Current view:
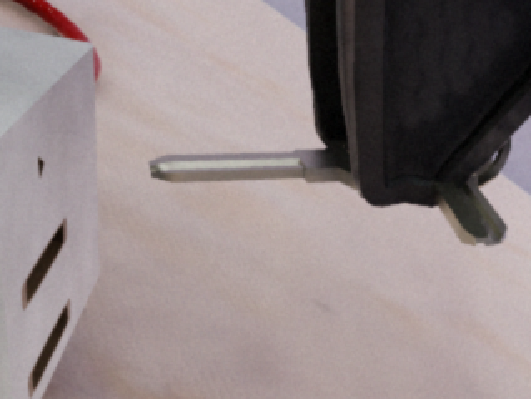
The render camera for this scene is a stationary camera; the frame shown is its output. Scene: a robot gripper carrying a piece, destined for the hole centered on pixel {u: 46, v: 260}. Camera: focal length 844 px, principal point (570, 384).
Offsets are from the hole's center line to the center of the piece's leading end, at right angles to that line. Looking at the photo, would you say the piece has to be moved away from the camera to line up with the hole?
No
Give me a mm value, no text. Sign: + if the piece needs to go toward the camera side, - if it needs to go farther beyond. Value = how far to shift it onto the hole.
3.2
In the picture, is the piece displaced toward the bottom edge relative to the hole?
No
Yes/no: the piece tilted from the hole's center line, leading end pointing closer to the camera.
Yes
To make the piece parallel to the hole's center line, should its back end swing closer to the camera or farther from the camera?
Closer
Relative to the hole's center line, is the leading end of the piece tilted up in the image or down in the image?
Down
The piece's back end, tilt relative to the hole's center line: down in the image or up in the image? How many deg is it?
Up, 11 degrees
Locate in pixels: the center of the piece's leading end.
(150, 170)
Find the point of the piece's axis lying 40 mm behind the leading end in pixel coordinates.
(453, 161)
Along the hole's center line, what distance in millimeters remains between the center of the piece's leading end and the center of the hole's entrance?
10.2 mm
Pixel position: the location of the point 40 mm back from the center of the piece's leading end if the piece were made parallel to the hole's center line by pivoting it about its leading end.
(463, 215)
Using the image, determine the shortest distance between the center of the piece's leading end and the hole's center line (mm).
12.9 mm
